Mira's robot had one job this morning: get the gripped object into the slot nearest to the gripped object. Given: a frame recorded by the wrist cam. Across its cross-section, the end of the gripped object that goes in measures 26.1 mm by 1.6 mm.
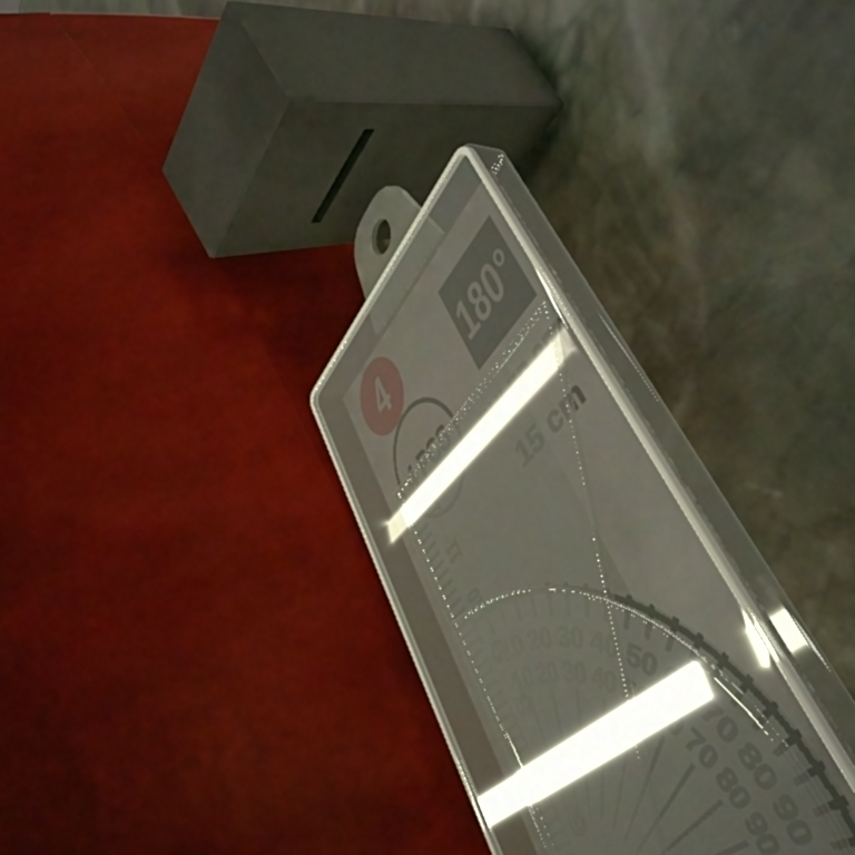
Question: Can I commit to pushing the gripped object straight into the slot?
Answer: No. Swing the gripped object's rear end 4° right and 12° away from the camera, pivoting on its leading end. Move the gripped object 1.7 mm left. Then guide it straight in.
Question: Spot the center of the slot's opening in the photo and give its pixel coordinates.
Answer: [340, 178]
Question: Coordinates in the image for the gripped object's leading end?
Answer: [369, 209]
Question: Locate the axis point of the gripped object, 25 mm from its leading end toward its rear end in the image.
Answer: [414, 299]
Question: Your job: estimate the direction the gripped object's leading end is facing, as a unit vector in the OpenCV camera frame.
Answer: [-0.37, -0.80, 0.47]
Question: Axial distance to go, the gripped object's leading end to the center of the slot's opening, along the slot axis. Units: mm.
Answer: 9.9 mm
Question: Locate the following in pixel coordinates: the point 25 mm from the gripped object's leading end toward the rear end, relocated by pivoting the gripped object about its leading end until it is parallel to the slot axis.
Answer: [430, 305]
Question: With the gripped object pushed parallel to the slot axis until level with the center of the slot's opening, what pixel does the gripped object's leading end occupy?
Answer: [347, 172]
